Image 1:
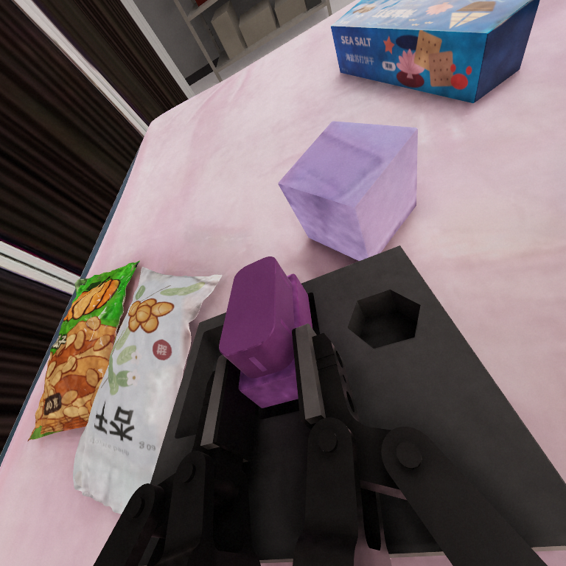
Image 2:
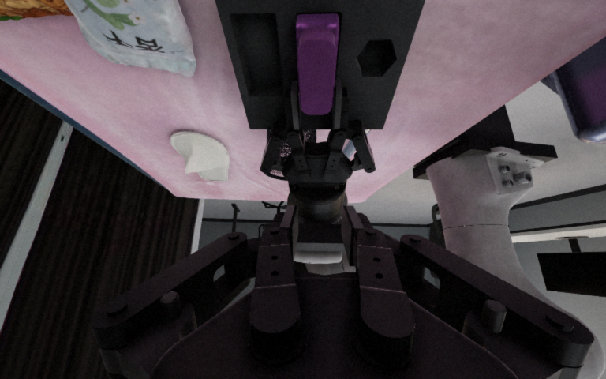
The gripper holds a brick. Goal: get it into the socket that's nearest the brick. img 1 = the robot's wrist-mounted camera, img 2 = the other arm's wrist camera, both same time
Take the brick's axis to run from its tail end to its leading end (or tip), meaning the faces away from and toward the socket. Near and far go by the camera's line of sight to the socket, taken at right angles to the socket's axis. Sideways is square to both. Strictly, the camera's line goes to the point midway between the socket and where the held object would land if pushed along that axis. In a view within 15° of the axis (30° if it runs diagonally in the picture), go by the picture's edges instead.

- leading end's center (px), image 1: (287, 342)
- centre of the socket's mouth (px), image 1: (289, 345)
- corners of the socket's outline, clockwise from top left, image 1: (263, 309), (313, 291), (331, 403), (258, 420)
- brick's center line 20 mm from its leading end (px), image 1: (268, 319)
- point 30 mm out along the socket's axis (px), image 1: (261, 311)
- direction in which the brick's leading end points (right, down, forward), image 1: [0.46, 0.68, 0.56]
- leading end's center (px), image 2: (316, 59)
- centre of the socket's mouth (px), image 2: (317, 60)
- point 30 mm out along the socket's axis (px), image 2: (317, 79)
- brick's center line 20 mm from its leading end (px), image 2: (316, 71)
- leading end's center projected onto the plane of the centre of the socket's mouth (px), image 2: (316, 58)
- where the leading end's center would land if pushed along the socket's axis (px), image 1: (288, 343)
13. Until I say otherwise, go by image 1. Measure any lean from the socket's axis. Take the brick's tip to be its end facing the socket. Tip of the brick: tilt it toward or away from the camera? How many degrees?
Away, 1.7°
